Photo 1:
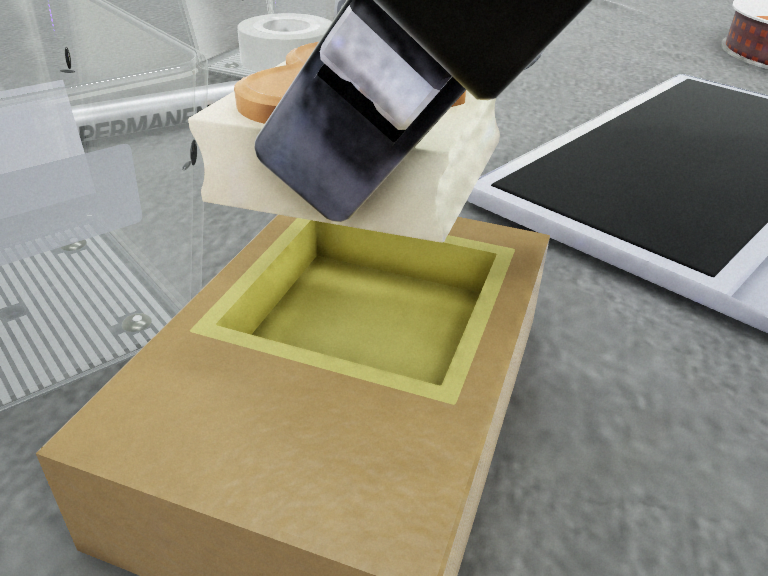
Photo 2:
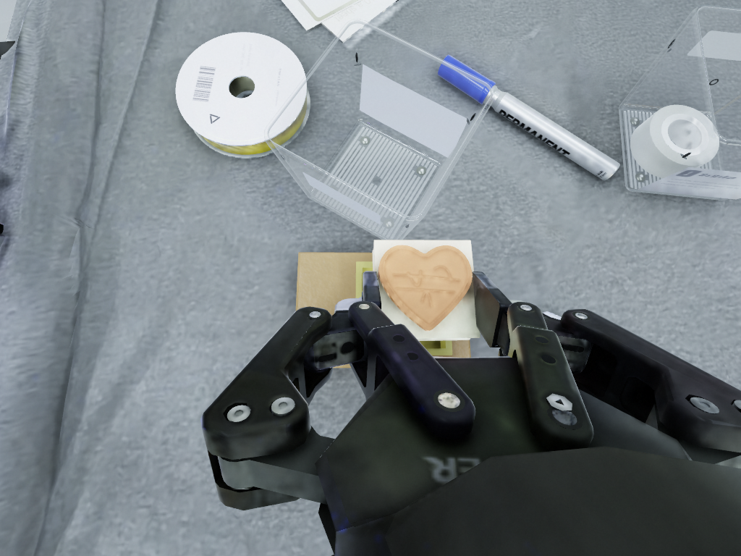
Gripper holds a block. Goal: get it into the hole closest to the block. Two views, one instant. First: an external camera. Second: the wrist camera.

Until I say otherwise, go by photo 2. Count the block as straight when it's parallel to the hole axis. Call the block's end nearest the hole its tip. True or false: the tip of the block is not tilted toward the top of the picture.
True
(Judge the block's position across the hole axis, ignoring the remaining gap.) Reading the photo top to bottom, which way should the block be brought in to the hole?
Toward the bottom
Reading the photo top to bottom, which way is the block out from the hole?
Toward the top
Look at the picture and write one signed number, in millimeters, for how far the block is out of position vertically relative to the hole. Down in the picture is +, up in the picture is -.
-3.5 mm
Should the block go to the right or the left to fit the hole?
It should go to the left.
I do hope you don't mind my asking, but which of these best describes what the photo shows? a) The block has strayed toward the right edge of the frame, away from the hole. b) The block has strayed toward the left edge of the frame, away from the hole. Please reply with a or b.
a
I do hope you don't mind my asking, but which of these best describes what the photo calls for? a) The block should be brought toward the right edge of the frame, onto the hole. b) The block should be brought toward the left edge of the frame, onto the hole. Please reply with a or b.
b
